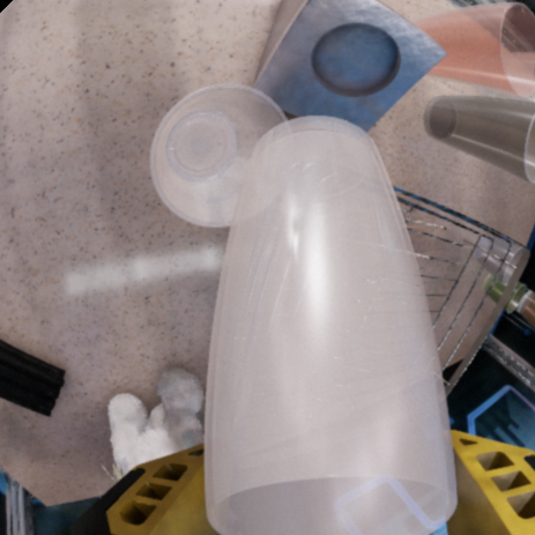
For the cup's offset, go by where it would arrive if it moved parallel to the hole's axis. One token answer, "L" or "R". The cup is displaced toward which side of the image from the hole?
L
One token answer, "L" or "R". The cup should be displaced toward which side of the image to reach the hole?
R
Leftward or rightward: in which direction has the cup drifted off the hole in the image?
Leftward
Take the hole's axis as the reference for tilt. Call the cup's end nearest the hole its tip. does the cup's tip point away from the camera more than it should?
no
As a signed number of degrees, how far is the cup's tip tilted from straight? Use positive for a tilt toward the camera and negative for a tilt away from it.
+4°
